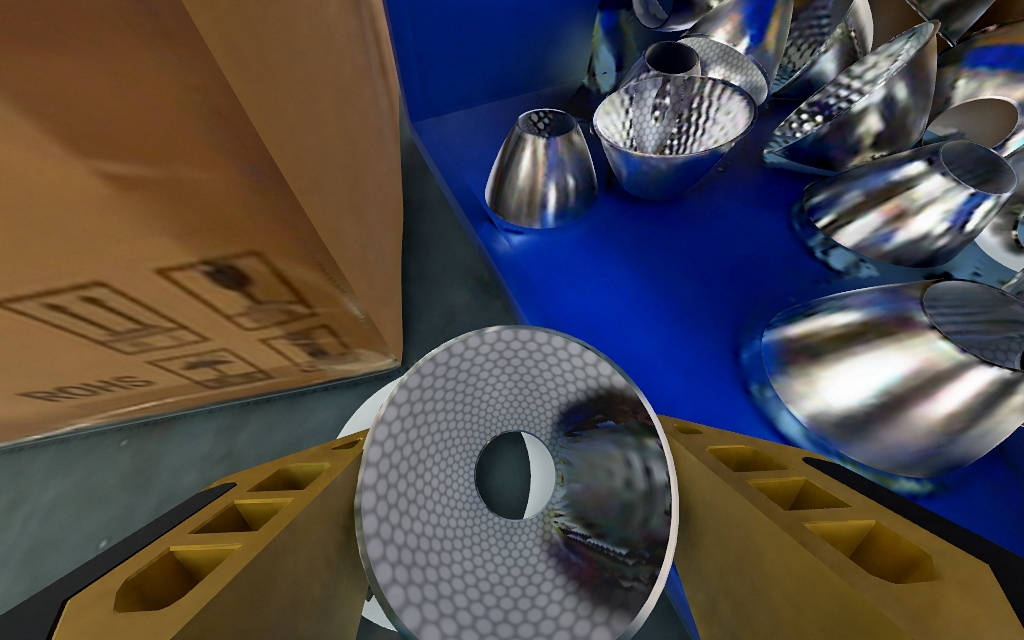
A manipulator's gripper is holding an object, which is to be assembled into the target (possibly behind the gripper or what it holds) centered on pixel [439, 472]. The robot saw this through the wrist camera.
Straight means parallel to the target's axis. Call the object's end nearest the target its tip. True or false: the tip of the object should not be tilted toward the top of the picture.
True
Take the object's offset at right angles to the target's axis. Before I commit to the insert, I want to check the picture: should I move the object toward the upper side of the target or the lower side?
Move it toward the upper side in the picture.
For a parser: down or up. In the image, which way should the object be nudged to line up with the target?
up
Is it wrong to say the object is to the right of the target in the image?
No
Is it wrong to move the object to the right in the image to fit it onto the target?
Yes
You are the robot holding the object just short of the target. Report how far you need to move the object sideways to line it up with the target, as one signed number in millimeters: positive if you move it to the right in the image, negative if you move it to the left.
-29 mm
